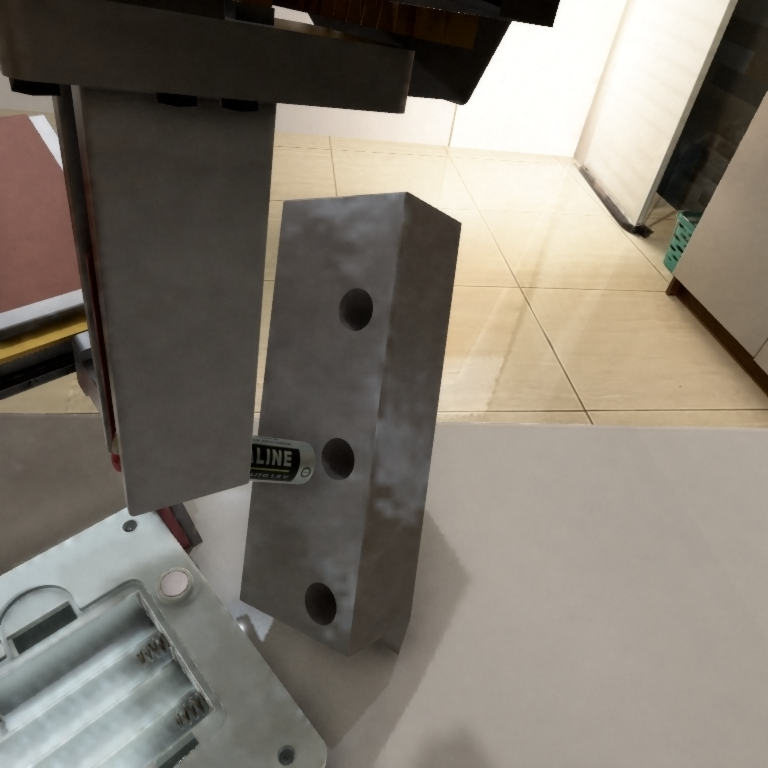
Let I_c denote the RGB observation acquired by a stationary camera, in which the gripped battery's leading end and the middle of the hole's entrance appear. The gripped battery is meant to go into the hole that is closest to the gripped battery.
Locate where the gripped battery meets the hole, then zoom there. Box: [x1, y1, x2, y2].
[220, 360, 370, 510]
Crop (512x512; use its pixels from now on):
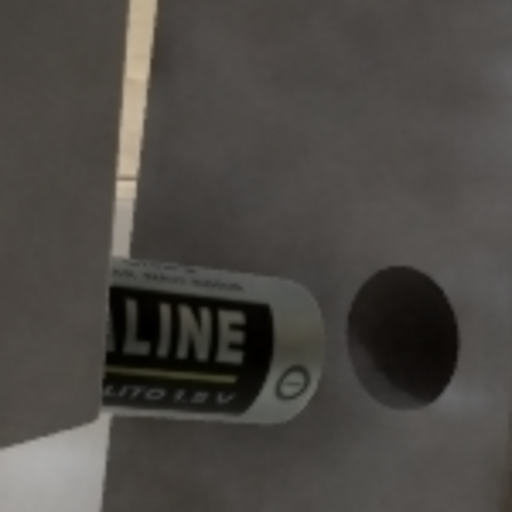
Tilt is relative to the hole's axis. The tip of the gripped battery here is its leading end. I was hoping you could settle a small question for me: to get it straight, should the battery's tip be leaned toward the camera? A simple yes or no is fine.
No
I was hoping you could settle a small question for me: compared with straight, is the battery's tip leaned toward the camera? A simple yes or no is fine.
Yes
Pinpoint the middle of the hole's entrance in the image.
[401, 338]
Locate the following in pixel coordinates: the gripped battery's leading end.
[284, 352]
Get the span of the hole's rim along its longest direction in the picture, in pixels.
145
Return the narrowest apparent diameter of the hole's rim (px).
111
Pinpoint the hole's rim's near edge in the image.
[458, 330]
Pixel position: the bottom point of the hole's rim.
[411, 411]
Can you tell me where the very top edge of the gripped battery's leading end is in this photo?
[286, 280]
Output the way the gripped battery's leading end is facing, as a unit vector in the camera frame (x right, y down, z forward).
[0.69, 0.18, 0.70]
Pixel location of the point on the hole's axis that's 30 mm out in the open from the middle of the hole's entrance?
[100, 382]
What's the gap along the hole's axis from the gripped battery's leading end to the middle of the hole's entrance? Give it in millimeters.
12.3 mm
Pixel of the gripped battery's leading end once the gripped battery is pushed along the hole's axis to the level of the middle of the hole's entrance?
[394, 336]
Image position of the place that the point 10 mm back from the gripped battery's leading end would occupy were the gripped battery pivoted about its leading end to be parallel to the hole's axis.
[181, 366]
